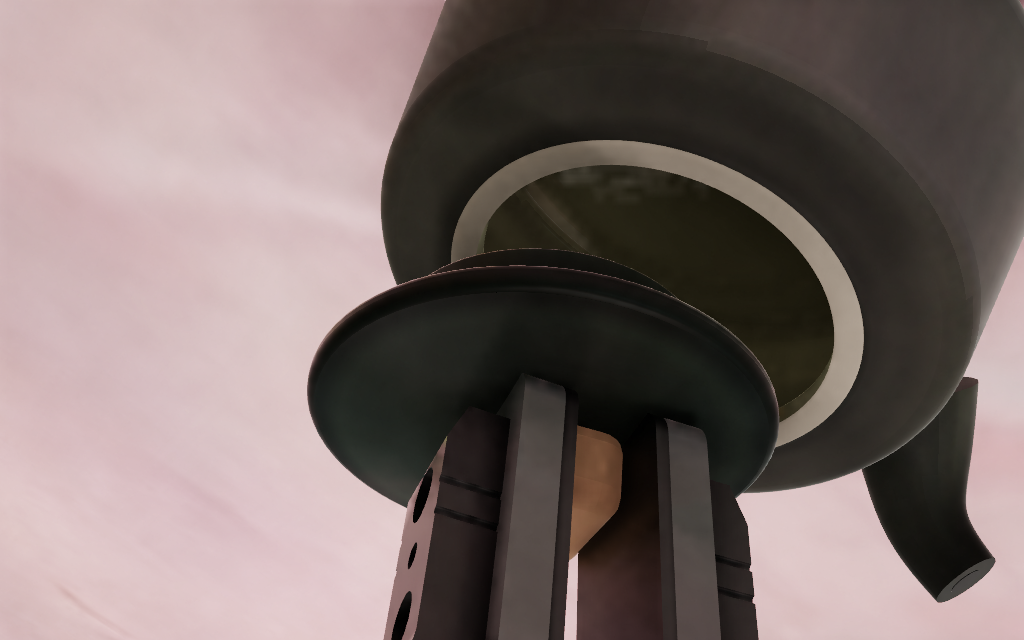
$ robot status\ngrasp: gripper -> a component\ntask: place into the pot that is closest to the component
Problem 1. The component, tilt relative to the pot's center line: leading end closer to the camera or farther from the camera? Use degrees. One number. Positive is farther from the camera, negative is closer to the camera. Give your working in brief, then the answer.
If it were straight, the component would be seen about 50° from end-on
It's seen about 54° from end-on
Its tail end leans 54 - 50 = 4° farther from the camera, so its leading end points closer to the camera
So: -4
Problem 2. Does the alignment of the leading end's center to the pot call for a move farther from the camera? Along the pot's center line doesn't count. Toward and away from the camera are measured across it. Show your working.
Leading end at [546, 350], pot at [645, 316]
Gap along the axis ≈ 9.9 mm
Pushed straight in, it lands at [569, 301]
Its miss has a component of 16.6 px farther from the camera
Scale that way ≈ 4.95 px/mm
Offset = 16.6 / 4.95 = 3.4 mm
So: no
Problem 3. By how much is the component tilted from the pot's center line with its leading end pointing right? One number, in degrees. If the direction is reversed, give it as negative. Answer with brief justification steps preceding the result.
Leading end at [546, 350]
10 mm back along its center line: [541, 412]
If it were straight, that would be at [521, 403]
The difference has a component of 20.9 px right
At about 7.73 px/mm, that's 20.9 / 7.73 = 2.7 mm
Its tail end leans asin(2.7 / 10) = 16° that way, so its leading end points left
So: -16
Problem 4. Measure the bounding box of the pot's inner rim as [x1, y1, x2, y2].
[475, 165, 834, 442]
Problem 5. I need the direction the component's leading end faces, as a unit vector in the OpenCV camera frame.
[0.09, -0.79, 0.61]
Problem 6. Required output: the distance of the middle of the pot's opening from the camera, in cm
16.5 cm
